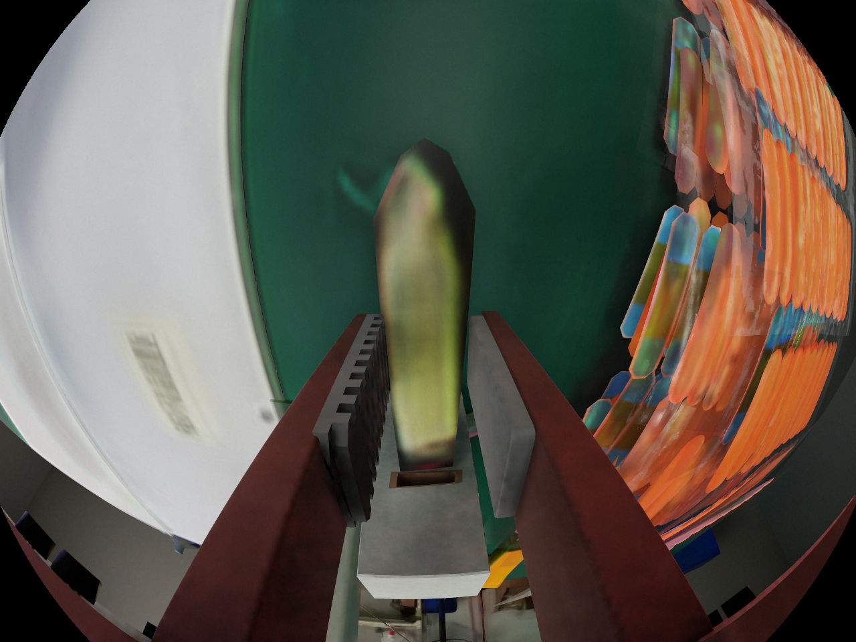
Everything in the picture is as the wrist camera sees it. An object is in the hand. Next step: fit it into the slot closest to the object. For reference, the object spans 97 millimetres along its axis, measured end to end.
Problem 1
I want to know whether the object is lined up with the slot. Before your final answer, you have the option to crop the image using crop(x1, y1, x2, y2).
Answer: crop(310, 360, 520, 570)
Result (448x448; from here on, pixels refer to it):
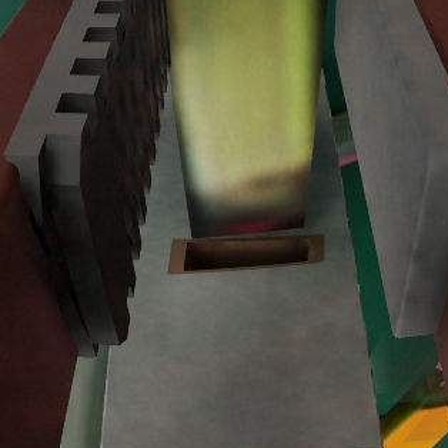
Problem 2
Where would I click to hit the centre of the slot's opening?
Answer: (247,255)
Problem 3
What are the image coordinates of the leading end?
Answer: (248,226)
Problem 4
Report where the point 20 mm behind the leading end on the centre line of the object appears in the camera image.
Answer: (246,147)
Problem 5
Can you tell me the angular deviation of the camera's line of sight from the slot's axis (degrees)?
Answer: 32.2
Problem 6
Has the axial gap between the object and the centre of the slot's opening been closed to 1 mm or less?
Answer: Yes
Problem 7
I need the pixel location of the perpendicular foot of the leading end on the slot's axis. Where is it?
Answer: (247,253)
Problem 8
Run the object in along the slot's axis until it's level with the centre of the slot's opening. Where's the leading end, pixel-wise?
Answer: (248,228)
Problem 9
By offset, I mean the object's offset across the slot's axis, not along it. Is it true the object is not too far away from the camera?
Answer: No
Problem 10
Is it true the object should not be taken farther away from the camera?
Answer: Yes
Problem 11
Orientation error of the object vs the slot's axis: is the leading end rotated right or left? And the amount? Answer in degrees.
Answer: 0.1° right
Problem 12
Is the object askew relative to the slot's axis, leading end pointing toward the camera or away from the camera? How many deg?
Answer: 0.9° away
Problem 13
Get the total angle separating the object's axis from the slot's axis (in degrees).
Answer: 0.9
